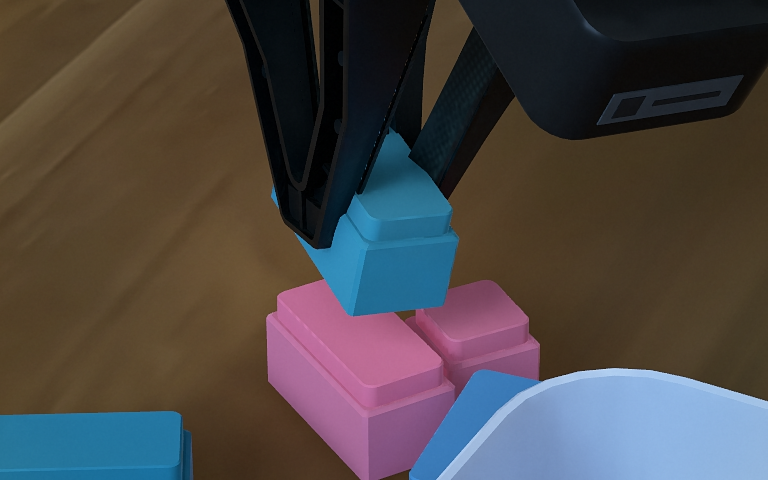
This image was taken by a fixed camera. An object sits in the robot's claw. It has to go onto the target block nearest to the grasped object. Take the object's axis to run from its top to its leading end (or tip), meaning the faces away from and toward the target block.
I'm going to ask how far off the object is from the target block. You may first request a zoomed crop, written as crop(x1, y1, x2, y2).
crop(170, 100, 510, 440)
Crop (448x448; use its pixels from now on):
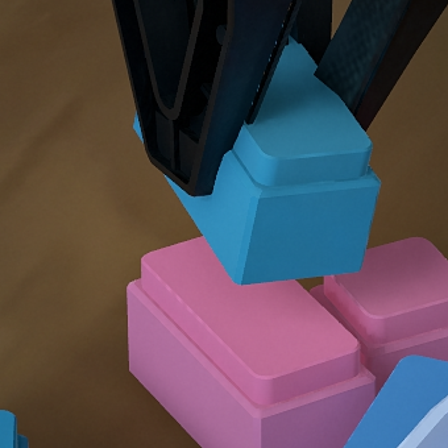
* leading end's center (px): (245, 198)
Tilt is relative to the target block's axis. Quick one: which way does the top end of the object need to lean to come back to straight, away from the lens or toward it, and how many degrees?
Away from the lens, 2.4°
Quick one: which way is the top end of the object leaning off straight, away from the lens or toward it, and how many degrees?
Toward the lens, 2.4°
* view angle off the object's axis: 56.1°
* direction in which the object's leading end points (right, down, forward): [-0.17, 0.81, 0.55]
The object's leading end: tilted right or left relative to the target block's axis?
left
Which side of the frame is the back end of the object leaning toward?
Right
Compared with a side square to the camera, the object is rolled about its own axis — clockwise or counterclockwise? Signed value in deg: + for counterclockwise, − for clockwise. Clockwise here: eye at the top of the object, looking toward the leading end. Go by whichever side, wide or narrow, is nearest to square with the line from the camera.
+29.5
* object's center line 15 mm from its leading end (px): (262, 112)
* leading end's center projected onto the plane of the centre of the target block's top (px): (246, 275)
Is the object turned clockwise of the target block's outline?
Yes.
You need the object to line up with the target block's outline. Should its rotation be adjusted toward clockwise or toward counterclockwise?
It should be adjusted toward counterclockwise.
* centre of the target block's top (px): (249, 300)
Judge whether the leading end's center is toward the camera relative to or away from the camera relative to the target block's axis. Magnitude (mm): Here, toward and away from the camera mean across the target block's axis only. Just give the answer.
away, 6.6 mm
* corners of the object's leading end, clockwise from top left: (130, 126), (254, 114), (363, 272), (235, 287)
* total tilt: 10.4°
